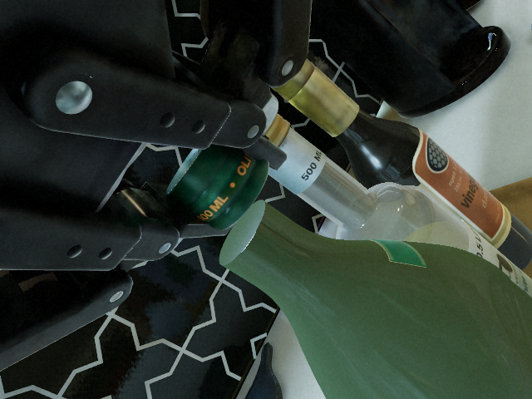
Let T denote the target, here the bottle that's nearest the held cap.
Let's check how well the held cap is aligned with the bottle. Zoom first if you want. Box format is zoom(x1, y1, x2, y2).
zoom(150, 120, 340, 310)
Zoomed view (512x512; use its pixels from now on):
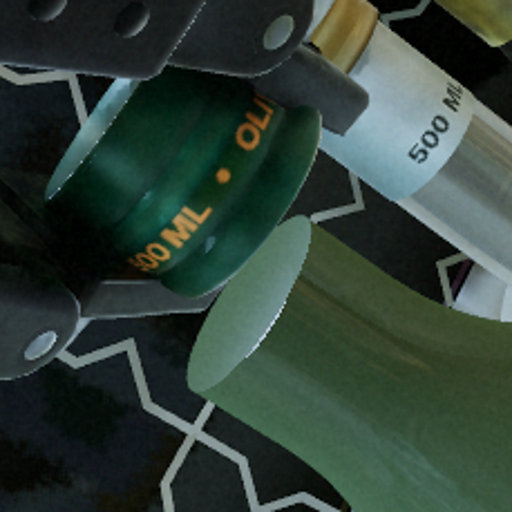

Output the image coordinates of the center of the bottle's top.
[247, 301]

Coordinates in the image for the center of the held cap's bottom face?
[253, 205]

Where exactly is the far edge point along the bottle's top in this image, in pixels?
[227, 282]

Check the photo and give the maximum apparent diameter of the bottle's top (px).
209 px

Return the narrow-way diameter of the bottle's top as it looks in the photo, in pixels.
59 px

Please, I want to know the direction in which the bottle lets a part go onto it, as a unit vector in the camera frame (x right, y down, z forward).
[0.78, 0.55, 0.29]

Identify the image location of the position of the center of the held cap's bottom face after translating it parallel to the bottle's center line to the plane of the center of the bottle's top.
[272, 217]

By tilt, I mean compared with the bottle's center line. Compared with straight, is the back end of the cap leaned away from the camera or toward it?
Toward the camera

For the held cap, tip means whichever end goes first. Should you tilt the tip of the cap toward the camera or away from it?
toward

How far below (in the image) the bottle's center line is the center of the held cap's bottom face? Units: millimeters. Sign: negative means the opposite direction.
-10.7

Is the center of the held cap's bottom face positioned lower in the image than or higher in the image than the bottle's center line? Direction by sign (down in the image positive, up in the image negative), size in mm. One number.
-10.7

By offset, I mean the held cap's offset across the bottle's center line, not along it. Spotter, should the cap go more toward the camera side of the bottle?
Yes
